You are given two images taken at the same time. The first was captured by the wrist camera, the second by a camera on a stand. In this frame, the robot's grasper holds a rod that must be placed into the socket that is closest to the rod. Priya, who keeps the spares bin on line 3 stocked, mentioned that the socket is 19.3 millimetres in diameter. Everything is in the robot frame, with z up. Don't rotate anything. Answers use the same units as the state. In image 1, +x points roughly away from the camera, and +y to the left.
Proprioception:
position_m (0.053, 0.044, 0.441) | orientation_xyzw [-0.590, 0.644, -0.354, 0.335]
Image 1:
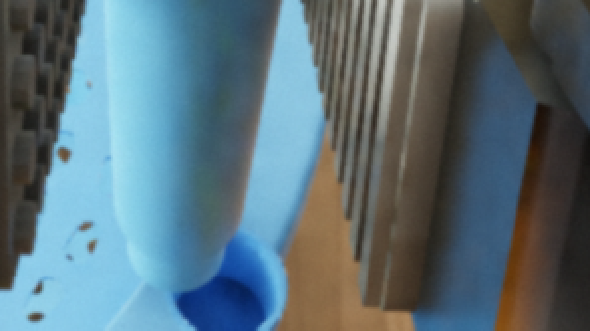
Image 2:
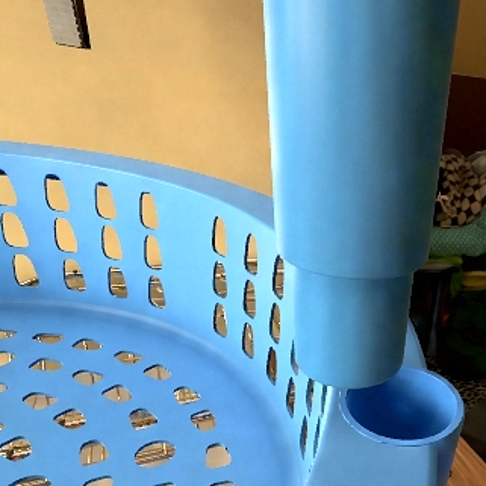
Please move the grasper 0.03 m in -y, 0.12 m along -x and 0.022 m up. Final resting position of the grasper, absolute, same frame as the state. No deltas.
(-0.067, 0.014, 0.463)
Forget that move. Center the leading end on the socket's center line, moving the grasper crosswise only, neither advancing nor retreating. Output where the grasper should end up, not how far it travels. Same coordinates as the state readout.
(0.049, 0.035, 0.441)
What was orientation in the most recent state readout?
[-0.590, 0.644, -0.354, 0.335]
